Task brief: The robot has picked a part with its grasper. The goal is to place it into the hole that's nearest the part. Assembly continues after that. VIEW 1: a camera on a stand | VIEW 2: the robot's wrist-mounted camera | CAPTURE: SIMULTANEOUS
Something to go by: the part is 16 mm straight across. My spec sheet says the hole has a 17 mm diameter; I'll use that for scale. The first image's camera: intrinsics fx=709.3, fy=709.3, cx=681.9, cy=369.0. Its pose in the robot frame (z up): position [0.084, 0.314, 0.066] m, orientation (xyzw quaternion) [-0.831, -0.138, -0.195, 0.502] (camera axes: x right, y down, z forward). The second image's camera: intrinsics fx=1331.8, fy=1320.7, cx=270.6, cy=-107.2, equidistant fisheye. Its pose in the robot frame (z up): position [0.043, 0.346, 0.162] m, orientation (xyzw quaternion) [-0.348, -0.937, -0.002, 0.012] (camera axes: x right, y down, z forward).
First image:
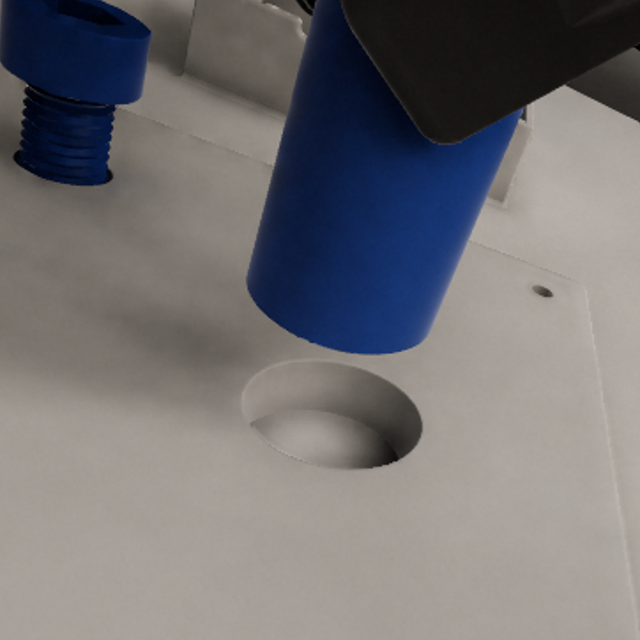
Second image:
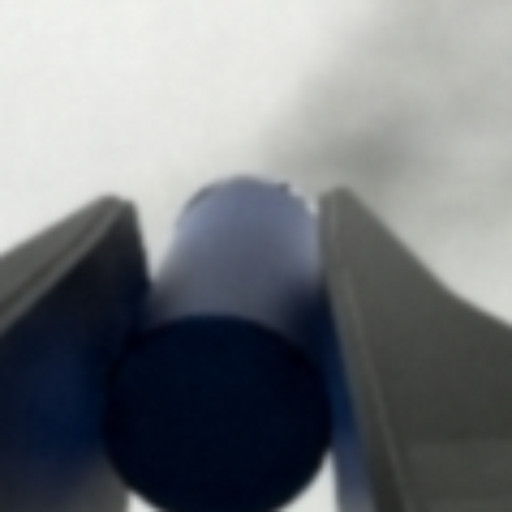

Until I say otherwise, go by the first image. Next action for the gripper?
Tilt the part's rear end 3° away from the camera, pivoting on its leading end. Shift the part 3 mm right and 2 mm away from the camera. Then guide it straight in.
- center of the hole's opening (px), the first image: [338, 410]
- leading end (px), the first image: [344, 302]
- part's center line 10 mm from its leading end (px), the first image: [374, 211]
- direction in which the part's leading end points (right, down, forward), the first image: [-0.49, 0.74, 0.46]
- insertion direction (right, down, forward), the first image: [-0.46, 0.78, 0.42]
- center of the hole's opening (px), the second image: [249, 248]
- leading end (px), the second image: [250, 254]
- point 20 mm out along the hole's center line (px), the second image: [251, 299]
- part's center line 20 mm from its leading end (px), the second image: [239, 308]
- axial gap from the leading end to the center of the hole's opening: 14 mm
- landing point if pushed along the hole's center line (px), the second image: [249, 222]
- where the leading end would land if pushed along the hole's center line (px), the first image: [308, 413]
